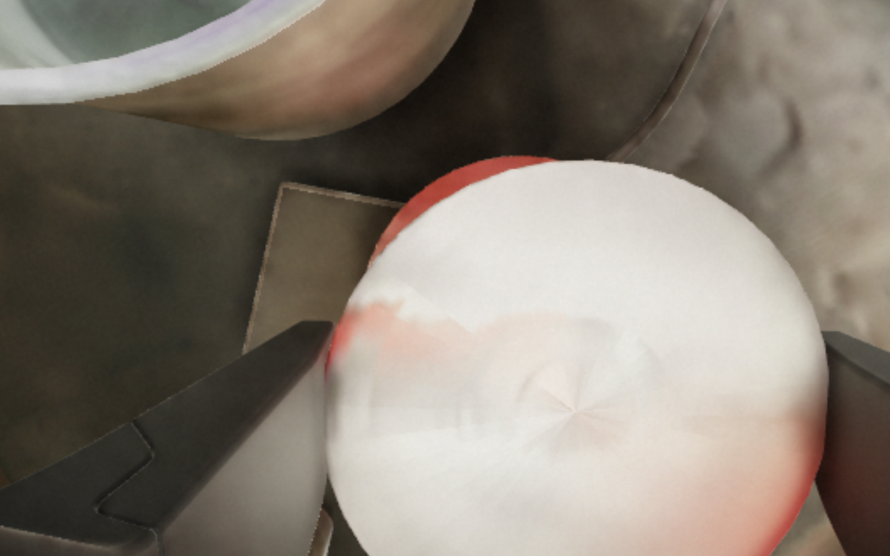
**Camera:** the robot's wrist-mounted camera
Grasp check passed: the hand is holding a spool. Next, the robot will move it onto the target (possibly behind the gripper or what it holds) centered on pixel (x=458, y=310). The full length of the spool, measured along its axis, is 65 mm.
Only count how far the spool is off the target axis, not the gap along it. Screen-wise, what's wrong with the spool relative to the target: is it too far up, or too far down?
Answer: It's too far up on the screen.

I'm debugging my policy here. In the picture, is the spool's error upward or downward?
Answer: Upward

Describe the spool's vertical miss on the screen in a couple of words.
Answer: Too far up

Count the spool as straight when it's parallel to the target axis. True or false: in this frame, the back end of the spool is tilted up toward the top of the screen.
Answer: False

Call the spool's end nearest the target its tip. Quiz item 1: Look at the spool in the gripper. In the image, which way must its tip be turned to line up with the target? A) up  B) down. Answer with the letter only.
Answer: B

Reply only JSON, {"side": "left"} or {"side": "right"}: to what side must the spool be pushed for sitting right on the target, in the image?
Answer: {"side": "left"}

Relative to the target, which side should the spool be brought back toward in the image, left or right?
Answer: Left
